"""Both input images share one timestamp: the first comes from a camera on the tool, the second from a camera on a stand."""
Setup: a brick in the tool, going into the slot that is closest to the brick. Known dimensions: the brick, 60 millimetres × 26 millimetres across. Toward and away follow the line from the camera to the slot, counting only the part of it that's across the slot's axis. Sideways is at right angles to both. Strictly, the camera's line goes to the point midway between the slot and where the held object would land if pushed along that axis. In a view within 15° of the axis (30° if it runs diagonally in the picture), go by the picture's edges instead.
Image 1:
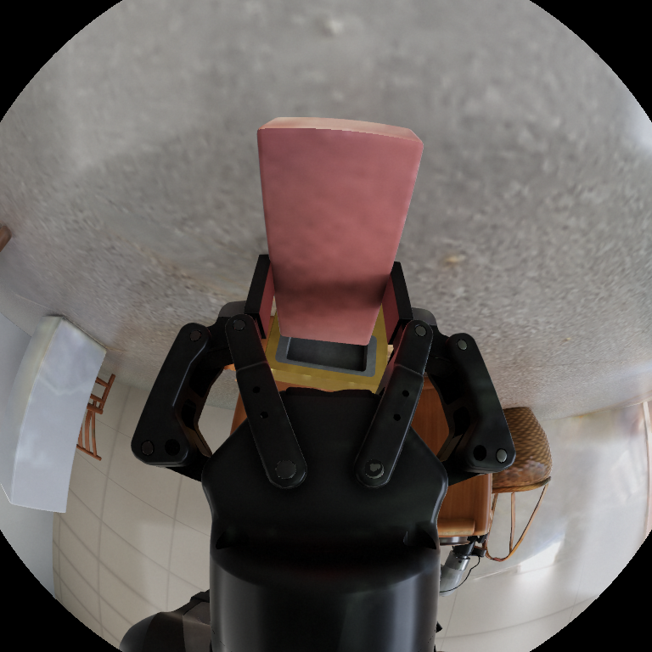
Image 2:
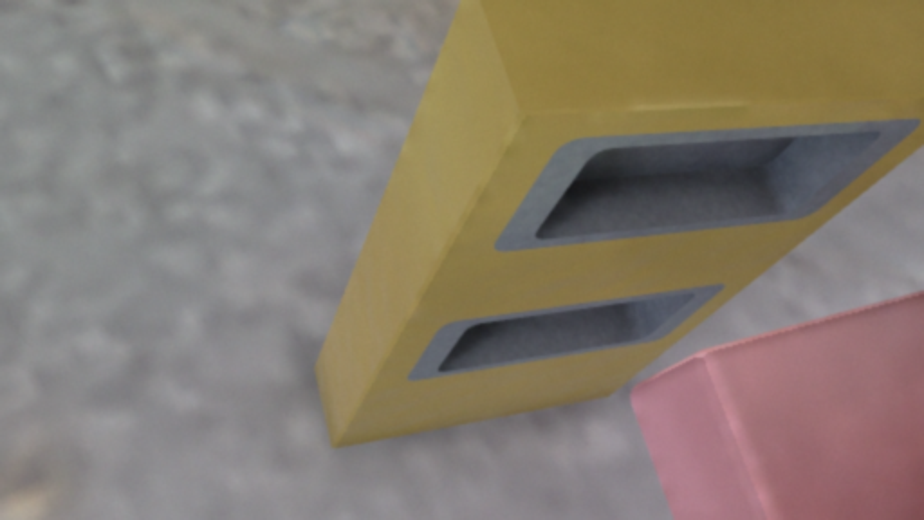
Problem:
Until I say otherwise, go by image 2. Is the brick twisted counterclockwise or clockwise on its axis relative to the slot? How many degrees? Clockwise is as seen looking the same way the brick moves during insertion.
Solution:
counterclockwise, 1°
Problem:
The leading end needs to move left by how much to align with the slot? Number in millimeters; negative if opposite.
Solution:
3
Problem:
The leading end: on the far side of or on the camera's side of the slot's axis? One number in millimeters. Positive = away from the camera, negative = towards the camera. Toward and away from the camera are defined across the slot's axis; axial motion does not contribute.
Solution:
4
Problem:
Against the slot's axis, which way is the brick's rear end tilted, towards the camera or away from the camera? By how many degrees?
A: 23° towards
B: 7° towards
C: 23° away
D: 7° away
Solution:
D
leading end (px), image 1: [325, 327]
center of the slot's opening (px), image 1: [327, 348]
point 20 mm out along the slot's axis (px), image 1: [331, 336]
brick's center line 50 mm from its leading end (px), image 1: [330, 273]
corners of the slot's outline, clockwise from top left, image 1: [291, 325], [368, 338], [365, 372], [284, 358]
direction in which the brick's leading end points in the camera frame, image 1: [-0.05, 0.59, 0.80]
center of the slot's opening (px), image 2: [708, 185]
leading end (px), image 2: [793, 332]
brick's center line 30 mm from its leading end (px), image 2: [866, 499]
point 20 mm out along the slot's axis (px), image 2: [750, 279]
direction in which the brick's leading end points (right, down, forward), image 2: [-0.30, -0.91, 0.28]
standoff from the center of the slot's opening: 31 mm
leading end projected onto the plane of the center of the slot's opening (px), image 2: [726, 187]
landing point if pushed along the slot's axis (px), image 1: [321, 346]
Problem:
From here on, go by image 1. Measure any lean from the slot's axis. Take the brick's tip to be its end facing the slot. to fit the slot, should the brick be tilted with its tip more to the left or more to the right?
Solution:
left
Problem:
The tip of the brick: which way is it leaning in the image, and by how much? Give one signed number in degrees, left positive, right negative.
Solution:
-5°
